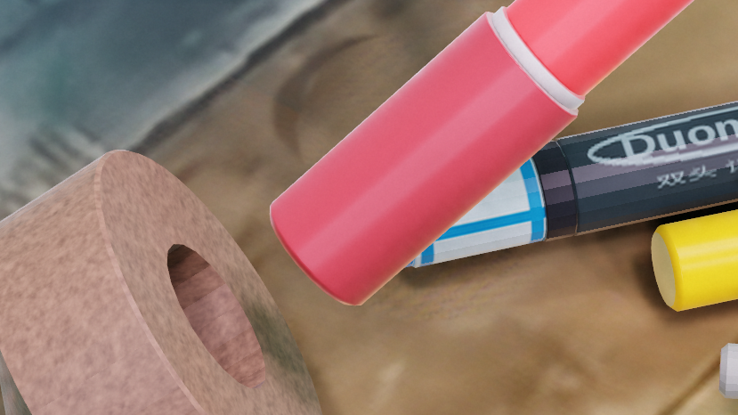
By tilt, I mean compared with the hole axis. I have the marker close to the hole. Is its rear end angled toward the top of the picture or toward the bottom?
Top
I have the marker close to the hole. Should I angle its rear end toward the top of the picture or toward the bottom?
Bottom
